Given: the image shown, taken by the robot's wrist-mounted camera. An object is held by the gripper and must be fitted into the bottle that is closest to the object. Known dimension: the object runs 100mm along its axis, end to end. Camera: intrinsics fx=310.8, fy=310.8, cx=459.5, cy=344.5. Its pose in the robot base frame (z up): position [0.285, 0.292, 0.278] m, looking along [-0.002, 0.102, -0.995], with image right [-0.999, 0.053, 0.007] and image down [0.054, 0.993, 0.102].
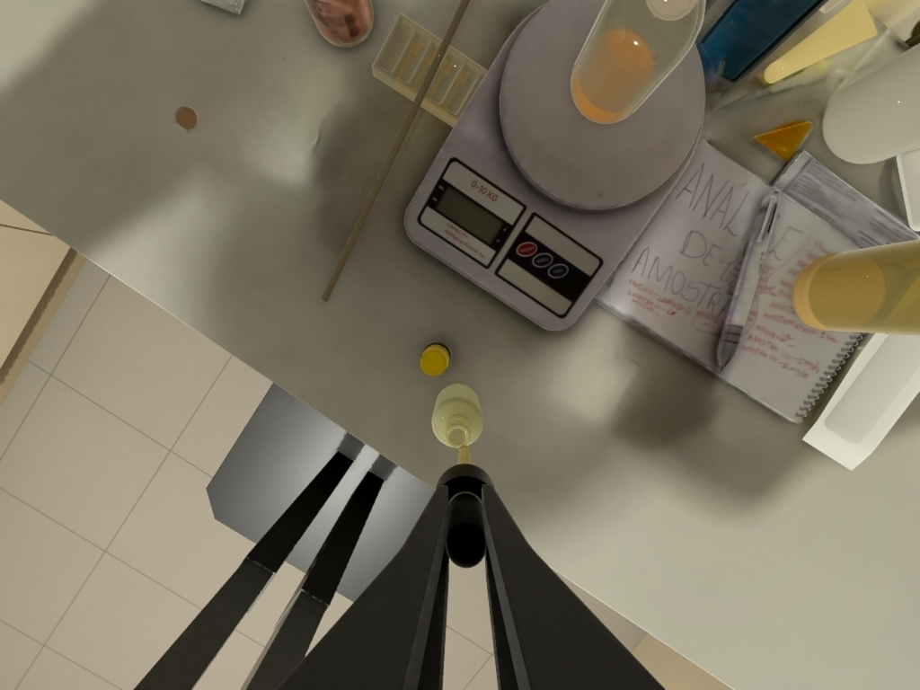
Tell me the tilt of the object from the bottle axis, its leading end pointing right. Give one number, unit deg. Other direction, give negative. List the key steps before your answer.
Leading end at (464, 448)
50 mm back along its center line: (464, 482)
If it were straight, that would be at (466, 499)
The difference has a component of 1.3 px left
At about 2.34 px/mm, that's 1.3 / 2.34 = 0.6 mm
Its back end leans asin(0.6 / 50) = 1° that way, so its leading end points right
So: +1
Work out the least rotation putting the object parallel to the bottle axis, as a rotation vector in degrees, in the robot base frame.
[-9, 0, 0]
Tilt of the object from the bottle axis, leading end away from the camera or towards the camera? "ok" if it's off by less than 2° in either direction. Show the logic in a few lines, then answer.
Leading end at (464, 448)
50 mm back along its center line: (464, 482)
If it were straight, that would be at (466, 499)
The difference has a component of 16.6 px towards the camera
At about 2.22 px/mm, that's 16.6 / 2.22 = 7.5 mm
Its back end leans asin(7.5 / 50) = 9° that way, so its leading end points away from the camera
So: Away
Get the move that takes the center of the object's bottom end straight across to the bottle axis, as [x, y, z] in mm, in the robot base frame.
[4.0, 4.1, 0.0]
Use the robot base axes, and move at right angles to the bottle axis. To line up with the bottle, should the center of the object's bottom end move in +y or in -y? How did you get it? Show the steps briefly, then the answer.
Move right ≈ -3.9 mm, along [-1.00, 0.03, 0.00]
Move away from the camera ≈ 4.2 mm, along [0.03, 1.00, 0.00]
y: -3.9 × 0.03 + 4.2 × 1.0 = 4.1 mm
So: +y
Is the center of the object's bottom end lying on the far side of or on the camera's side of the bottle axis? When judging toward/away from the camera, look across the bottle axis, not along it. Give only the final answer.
Camera's side
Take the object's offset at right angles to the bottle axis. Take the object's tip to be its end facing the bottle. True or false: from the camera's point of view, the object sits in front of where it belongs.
True
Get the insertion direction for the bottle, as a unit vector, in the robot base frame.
[0.00, 0.00, -1.00]
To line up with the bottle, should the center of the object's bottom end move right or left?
Left
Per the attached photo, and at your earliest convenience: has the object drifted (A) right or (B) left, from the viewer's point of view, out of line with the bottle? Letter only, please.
A
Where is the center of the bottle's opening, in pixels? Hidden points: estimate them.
(457, 436)
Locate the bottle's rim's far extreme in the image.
(458, 444)
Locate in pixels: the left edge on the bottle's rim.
(449, 436)
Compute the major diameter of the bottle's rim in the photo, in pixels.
17 px
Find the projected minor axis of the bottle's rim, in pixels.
16 px
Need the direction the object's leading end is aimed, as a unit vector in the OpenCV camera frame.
[0.01, 0.05, 1.00]
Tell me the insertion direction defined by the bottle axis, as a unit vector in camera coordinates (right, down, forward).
[-0.01, -0.10, 0.99]
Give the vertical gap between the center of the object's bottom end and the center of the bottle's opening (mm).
28.5 mm
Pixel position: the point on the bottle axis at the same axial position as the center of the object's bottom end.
(457, 455)
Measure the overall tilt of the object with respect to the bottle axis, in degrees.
9°
